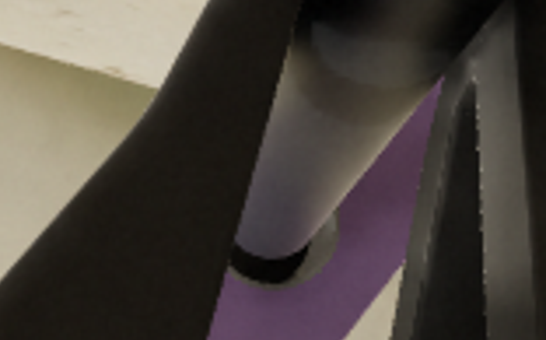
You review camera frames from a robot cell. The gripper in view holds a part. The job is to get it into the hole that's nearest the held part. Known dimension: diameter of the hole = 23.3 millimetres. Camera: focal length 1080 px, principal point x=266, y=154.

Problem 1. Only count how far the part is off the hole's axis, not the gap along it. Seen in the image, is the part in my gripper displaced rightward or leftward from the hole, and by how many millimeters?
Leftward, 2 mm
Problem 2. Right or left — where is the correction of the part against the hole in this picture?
Right
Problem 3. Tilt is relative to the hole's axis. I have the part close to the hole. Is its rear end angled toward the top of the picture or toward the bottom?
Top
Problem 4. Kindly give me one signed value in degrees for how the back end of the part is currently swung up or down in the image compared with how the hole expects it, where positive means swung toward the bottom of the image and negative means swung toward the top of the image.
-4°
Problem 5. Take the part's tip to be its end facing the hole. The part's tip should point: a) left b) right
a
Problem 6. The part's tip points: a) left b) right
b
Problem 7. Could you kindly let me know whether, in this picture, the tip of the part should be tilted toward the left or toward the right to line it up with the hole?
The tip should be tilted toward the left.
